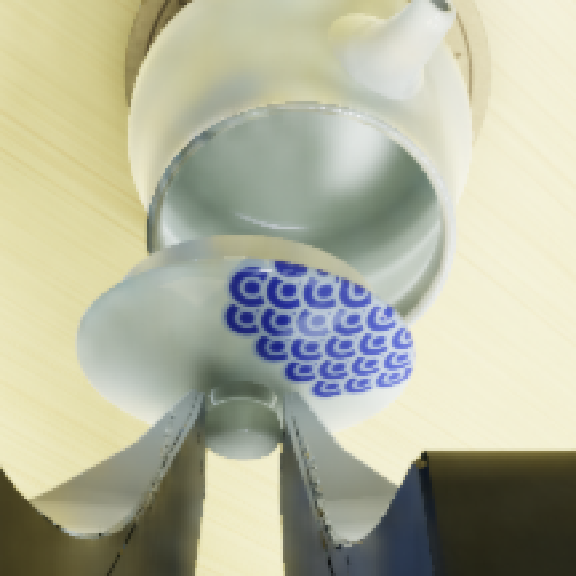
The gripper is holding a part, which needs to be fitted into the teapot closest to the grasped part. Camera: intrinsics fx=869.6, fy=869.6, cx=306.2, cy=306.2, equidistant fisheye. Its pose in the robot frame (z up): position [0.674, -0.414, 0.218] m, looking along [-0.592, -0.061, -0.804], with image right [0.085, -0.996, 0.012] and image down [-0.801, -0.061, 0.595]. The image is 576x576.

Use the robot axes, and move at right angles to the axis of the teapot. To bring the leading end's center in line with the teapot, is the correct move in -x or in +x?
+x
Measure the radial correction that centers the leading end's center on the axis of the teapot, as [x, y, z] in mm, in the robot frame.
[8.9, -9.9, 0.0]
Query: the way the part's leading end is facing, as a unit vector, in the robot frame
[0.32, 0.01, -0.95]
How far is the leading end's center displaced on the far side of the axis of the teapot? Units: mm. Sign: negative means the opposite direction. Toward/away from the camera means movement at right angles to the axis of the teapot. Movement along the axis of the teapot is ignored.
8.5
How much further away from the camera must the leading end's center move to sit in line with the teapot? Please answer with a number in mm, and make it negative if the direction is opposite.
-8.5
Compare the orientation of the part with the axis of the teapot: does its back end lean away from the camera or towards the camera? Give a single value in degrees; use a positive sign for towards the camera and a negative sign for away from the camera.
-18
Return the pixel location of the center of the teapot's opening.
(301, 247)
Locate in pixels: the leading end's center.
(247, 316)
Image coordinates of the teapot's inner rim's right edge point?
(446, 252)
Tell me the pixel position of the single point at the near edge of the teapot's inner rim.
(308, 112)
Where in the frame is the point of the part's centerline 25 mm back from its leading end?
(241, 431)
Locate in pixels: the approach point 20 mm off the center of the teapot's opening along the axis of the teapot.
(302, 307)
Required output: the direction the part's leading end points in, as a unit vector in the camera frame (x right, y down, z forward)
[0.00, -0.82, 0.58]
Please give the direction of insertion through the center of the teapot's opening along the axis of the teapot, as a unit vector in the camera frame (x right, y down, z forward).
[-0.01, -0.60, 0.80]
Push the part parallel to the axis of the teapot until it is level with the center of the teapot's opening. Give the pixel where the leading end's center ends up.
(249, 281)
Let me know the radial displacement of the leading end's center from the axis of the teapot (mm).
13.3 mm
